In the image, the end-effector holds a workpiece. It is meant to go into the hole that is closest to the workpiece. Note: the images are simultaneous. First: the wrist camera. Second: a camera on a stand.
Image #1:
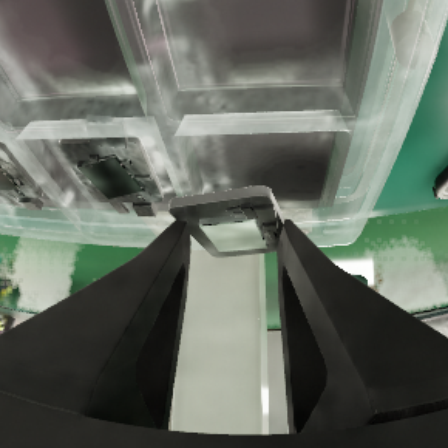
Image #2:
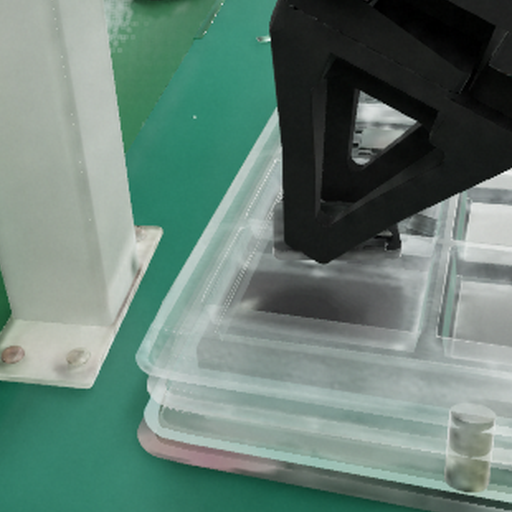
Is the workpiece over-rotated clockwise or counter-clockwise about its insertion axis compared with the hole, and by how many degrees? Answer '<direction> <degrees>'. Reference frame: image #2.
counter-clockwise 14.1

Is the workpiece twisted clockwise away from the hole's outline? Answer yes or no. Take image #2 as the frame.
No

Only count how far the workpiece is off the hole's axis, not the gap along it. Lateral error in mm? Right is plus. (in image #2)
3.1 mm

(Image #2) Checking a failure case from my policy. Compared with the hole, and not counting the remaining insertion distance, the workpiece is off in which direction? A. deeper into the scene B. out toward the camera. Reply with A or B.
A

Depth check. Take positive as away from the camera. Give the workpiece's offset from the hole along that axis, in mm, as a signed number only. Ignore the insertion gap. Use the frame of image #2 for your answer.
+8.4
